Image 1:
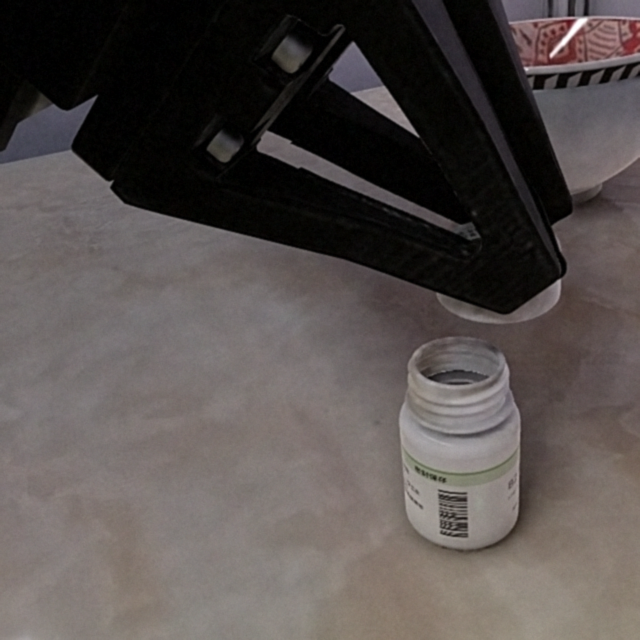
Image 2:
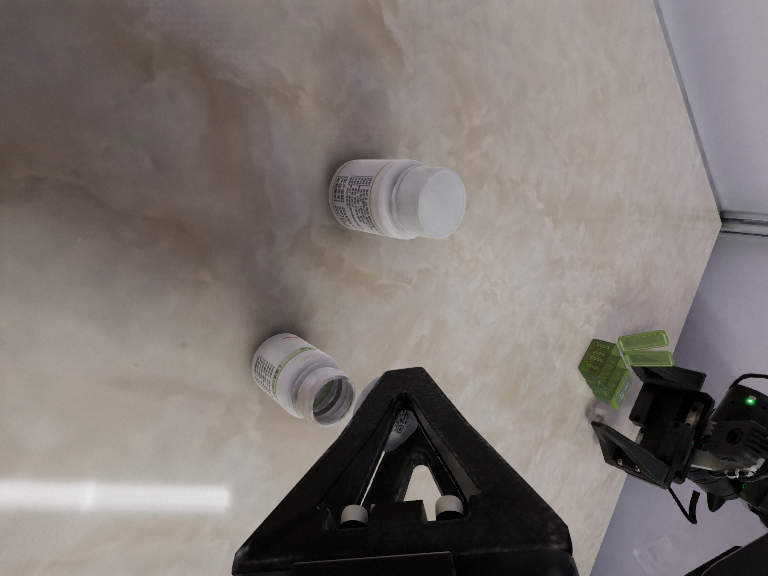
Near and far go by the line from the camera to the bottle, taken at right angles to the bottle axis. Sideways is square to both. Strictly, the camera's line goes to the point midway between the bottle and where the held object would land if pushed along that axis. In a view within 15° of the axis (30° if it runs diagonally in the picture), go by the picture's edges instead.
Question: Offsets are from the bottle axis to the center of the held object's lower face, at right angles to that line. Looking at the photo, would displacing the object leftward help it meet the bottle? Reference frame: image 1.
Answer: Yes

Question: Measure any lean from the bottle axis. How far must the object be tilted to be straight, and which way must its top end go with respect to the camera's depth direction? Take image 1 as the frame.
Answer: 4 degrees, top end away from the camera
